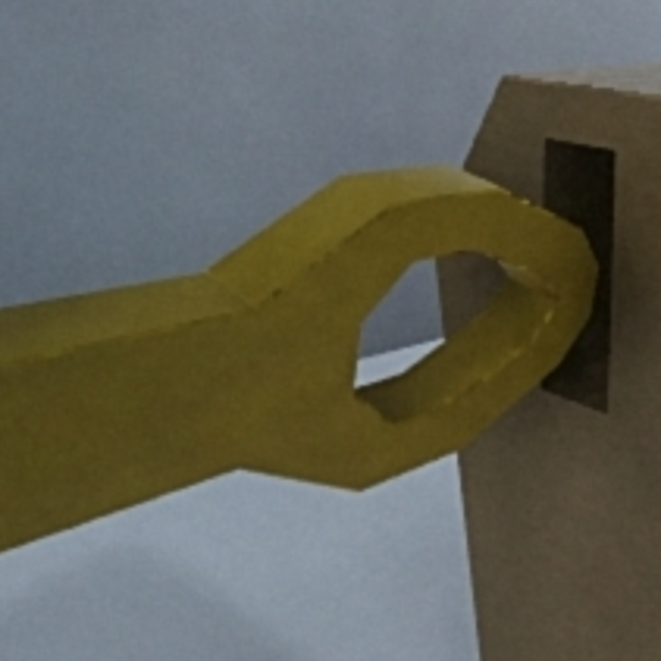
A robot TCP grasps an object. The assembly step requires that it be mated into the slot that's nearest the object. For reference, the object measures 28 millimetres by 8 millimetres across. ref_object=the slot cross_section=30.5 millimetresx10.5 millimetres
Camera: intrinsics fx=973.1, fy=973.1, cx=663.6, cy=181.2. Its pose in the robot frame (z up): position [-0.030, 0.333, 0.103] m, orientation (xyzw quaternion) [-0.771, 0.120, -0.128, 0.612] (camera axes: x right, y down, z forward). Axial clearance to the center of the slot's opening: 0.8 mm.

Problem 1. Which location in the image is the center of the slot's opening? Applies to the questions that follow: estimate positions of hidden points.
[576, 276]
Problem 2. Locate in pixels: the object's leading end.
[569, 279]
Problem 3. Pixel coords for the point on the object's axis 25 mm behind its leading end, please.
[386, 327]
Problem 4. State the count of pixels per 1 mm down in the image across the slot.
8.9
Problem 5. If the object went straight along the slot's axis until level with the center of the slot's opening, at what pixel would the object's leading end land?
[574, 277]
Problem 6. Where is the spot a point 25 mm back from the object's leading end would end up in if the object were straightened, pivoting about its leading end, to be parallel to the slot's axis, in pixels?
[387, 339]
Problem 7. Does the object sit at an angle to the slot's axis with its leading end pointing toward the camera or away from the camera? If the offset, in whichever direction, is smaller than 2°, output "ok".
ok
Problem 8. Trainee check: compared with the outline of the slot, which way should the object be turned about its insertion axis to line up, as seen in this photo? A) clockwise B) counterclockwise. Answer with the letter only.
B
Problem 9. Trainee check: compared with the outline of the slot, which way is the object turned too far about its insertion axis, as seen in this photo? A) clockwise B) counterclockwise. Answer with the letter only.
A
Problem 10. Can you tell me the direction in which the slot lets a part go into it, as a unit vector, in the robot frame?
[0.84, 0.55, 0.00]
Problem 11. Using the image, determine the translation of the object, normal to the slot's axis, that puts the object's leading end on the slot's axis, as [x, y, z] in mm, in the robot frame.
[0.1, -0.2, 0.2]
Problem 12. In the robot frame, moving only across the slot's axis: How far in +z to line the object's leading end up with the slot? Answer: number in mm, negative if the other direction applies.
0.2
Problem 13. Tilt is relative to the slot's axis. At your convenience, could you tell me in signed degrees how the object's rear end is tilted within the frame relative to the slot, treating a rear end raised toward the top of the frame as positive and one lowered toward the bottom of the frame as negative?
+3°
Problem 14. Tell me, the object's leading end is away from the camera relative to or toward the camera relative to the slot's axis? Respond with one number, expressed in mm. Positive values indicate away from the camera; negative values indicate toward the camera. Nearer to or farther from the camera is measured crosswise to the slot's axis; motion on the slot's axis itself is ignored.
0.3
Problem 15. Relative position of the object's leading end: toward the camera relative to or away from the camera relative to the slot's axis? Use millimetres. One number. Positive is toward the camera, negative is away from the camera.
-0.3
